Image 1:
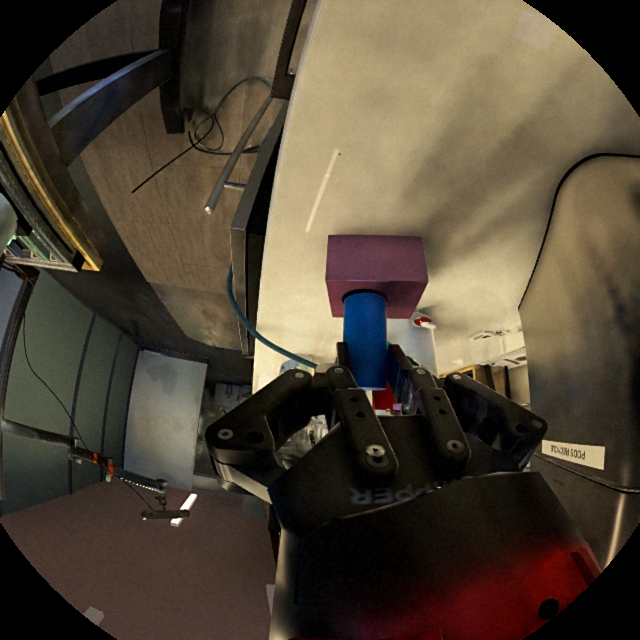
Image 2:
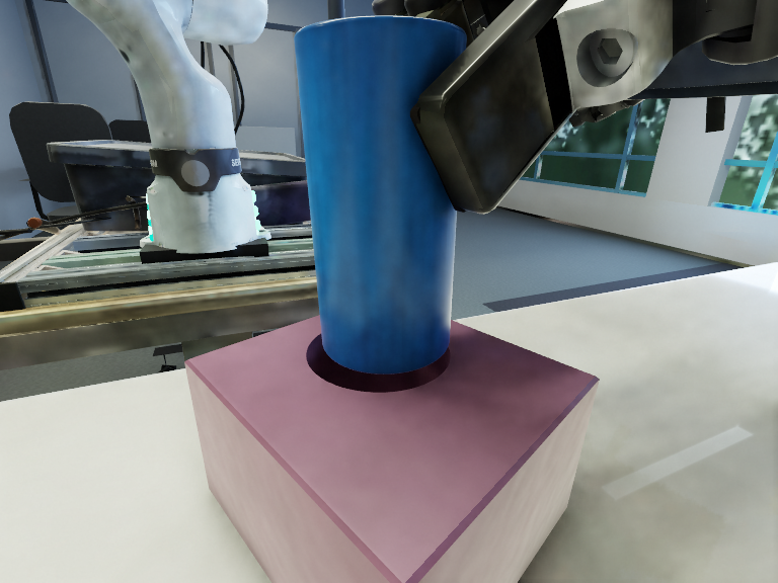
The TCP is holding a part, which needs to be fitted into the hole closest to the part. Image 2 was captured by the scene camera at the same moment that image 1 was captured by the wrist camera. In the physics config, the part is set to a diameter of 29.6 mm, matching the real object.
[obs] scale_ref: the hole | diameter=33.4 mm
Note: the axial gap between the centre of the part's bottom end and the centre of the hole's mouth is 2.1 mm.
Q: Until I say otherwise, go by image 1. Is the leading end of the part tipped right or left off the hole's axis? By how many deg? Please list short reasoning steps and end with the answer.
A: Leading end at [365, 301]
50 mm back along its center line: [364, 372]
If it were straight, that would be at [364, 372]
The difference has a component of 0.2 px right
At about 1.55 px/mm, that's 0.2 / 1.55 = 0.1 mm
Its tail end leans asin(0.1 / 50) = 0° that way
Answer: 0 degrees

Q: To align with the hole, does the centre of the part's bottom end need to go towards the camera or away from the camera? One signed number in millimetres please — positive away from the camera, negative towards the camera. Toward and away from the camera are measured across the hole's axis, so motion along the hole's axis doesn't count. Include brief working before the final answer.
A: Image 1: leading end at [365, 301], hole at [364, 299]
Image 2: leading end at [386, 338], hole at [378, 349]
Let g be the gap along the axis, d the offset away from image 1's camera, and s the offset to the right in image 1
s ≈ 0.2 mm
In image 1 it looks 0.9 mm out along the axis: 0.89 g + 0.45 d = 0.9
In image 2 it looks 2.6 mm out along the axis: 0.87 g - 0.36 d - 0.34 s = 2.6
Solving: g = 2.1 mm, d = -2.2 mm
Answer: +2.2

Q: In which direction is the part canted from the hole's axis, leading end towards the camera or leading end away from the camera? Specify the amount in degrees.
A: towards, 3 degrees

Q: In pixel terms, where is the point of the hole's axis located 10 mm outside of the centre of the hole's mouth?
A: [364, 312]

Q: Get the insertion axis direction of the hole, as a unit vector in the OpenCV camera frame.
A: [0.07, -0.93, 0.37]

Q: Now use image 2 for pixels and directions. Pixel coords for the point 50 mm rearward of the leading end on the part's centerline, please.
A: [381, 104]

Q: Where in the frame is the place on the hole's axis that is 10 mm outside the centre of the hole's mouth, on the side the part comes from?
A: [379, 310]

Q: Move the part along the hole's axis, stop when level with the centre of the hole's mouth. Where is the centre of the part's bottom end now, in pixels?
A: [385, 346]

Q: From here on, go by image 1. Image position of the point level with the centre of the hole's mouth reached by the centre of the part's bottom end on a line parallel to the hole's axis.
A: [365, 298]

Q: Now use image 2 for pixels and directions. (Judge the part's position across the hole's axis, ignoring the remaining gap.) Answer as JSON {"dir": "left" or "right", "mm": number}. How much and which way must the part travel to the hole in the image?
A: {"dir": "left", "mm": 1.7}

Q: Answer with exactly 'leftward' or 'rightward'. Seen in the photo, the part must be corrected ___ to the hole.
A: leftward
